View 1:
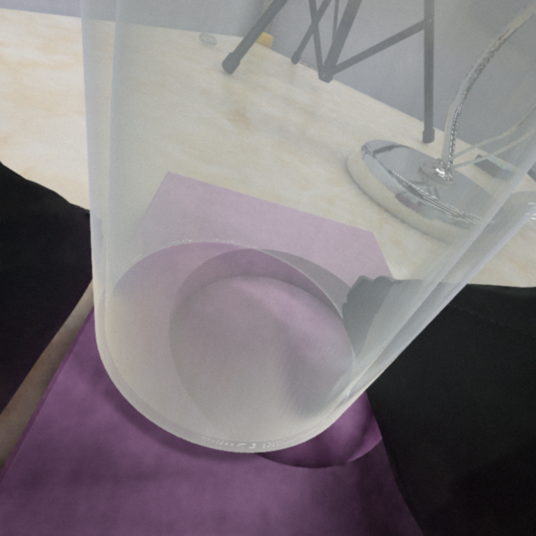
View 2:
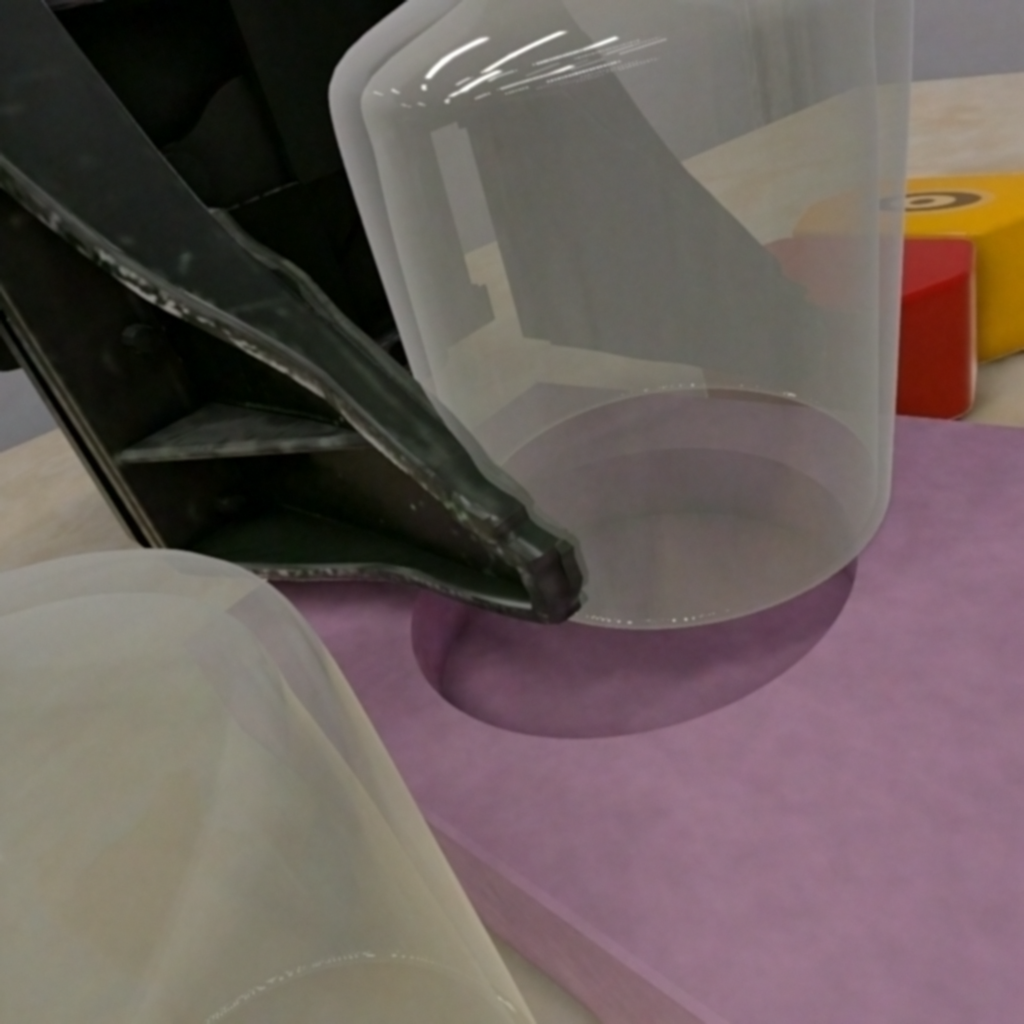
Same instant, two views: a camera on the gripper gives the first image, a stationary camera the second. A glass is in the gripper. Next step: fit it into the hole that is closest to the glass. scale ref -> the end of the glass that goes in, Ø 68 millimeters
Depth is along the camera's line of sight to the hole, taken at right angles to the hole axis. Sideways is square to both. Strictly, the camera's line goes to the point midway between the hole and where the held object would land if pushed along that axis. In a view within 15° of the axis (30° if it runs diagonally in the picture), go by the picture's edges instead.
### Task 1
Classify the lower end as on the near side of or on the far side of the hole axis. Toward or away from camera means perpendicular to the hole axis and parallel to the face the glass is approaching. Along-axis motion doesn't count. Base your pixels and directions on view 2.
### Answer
far side
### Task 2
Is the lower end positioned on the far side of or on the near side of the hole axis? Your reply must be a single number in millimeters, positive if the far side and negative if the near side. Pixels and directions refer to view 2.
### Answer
12.9
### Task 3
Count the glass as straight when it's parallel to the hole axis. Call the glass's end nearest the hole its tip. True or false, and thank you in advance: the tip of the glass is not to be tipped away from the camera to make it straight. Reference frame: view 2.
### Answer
True
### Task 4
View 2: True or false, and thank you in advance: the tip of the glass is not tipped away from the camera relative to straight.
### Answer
False
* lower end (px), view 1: (241, 313)
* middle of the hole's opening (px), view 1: (292, 328)
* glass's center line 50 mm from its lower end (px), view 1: (315, 119)
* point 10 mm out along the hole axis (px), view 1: (306, 308)
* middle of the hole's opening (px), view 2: (618, 564)
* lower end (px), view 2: (665, 485)
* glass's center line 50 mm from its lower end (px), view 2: (621, 175)
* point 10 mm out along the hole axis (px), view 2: (603, 512)
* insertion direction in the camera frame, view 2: [0.30, 0.81, 0.50]
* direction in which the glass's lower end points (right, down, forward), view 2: [0.22, 0.80, 0.56]
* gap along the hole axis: 4.0 mm
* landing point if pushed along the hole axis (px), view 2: (669, 504)
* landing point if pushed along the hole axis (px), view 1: (237, 322)
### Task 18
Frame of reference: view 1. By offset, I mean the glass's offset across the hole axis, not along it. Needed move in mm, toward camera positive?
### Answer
-7.9 mm
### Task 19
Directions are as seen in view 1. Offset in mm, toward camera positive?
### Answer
7.9 mm
